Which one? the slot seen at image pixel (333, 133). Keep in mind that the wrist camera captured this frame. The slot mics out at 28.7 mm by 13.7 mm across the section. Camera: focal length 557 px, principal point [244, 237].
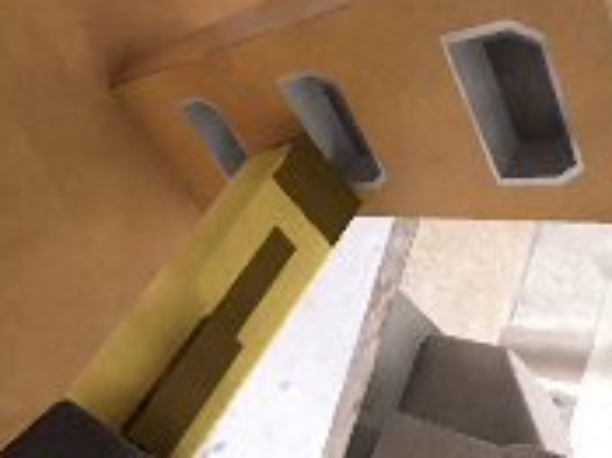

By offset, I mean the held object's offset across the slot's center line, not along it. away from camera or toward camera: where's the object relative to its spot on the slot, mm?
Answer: away from camera, 14 mm
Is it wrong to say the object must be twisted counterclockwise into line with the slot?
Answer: Yes
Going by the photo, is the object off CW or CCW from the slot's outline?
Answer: It's off 11° CCW.
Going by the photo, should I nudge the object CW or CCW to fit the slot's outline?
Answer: Nudge it 11° CW.
